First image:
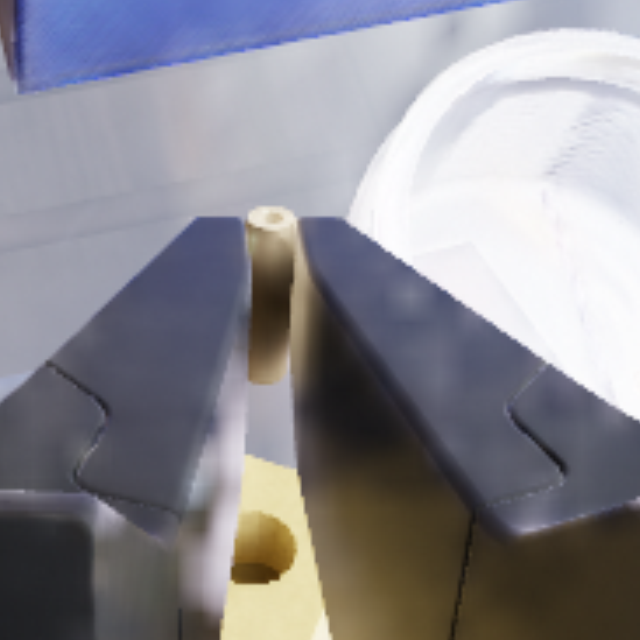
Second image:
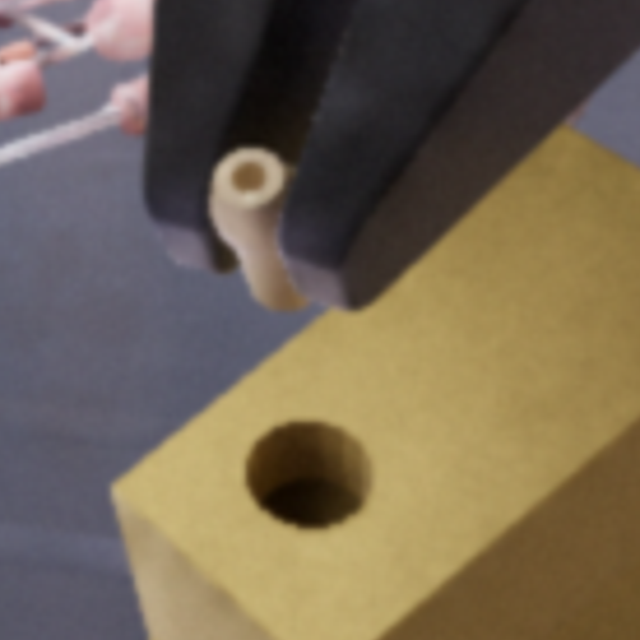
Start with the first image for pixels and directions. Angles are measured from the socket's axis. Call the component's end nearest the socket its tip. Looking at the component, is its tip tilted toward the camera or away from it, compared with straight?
toward
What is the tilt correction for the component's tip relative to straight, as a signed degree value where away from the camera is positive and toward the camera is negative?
+12°
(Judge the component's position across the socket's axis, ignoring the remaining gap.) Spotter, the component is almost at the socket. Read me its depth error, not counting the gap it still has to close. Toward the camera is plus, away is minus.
-1 mm
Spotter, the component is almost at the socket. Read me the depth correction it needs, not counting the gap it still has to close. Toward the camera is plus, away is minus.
+1 mm
